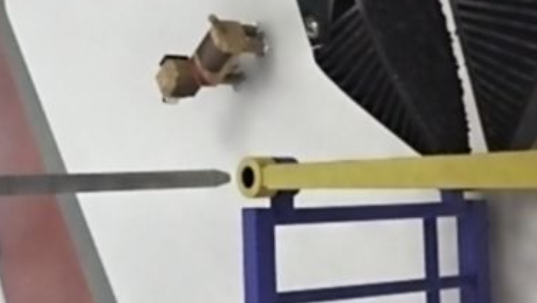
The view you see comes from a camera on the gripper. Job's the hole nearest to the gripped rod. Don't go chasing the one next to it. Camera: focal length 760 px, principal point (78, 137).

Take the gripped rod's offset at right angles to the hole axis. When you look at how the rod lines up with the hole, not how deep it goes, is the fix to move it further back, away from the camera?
Yes
